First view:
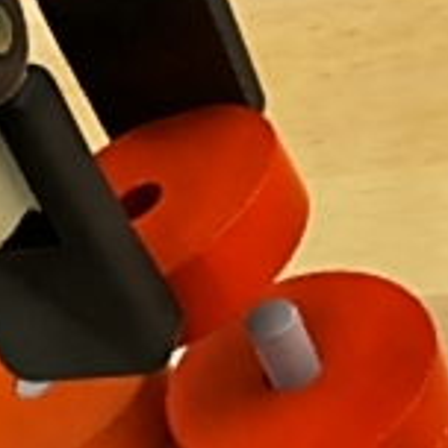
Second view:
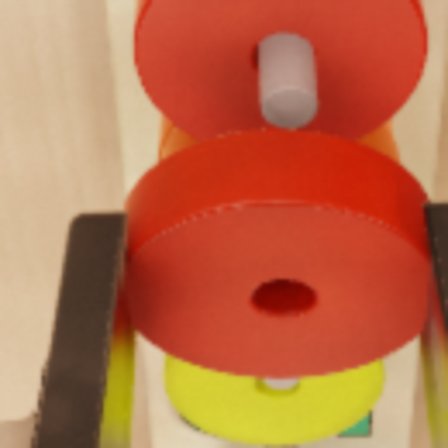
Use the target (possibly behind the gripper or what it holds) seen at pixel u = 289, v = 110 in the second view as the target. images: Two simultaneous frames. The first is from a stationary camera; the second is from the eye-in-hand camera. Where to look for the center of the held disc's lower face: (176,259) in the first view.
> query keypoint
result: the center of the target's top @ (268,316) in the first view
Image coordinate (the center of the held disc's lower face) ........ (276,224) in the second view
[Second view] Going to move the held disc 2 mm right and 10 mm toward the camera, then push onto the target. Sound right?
Not yet. Swing the held disc's rear end 7 degrees toward the camera, pivoting on its leading end. Then make that move, and slide it straight on.
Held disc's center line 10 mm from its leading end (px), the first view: (136,200)
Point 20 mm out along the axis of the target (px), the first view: (212,195)
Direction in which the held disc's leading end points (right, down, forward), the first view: [0.48, 0.70, 0.53]
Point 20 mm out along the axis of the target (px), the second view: (295,236)
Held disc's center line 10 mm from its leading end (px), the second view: (278,297)
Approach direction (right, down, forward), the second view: [0.03, -0.62, 0.78]
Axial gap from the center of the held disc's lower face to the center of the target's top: 9 mm
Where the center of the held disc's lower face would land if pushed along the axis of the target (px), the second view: (274,169)
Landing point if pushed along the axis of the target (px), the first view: (202,310)
